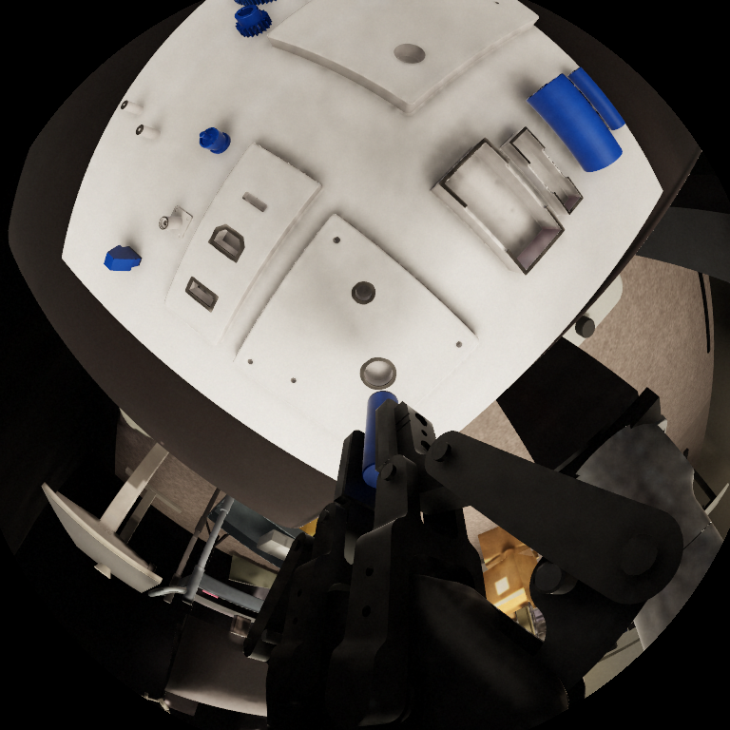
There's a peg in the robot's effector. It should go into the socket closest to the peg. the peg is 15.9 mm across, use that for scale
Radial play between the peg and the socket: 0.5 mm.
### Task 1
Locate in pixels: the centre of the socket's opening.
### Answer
(378, 374)

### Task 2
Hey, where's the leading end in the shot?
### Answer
(382, 403)

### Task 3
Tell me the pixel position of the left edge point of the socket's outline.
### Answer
(364, 374)

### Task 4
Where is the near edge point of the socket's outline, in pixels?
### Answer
(377, 360)

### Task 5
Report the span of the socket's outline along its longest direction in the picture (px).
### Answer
29 px

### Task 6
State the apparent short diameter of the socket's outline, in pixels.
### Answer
25 px

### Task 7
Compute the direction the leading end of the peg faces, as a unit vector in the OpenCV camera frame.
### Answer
[0.05, -0.44, 0.90]

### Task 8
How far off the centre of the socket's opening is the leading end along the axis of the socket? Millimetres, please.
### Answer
28.3 mm

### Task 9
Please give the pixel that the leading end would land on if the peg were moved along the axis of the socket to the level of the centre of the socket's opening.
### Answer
(381, 377)

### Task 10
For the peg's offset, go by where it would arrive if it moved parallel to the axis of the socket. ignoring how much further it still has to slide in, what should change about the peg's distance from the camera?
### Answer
make it closer

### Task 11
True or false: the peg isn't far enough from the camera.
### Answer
False

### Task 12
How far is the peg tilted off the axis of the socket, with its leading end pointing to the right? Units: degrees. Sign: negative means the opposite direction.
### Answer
+1

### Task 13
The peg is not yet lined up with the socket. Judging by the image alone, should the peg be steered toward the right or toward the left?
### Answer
Toward the left

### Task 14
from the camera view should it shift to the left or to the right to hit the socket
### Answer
to the left
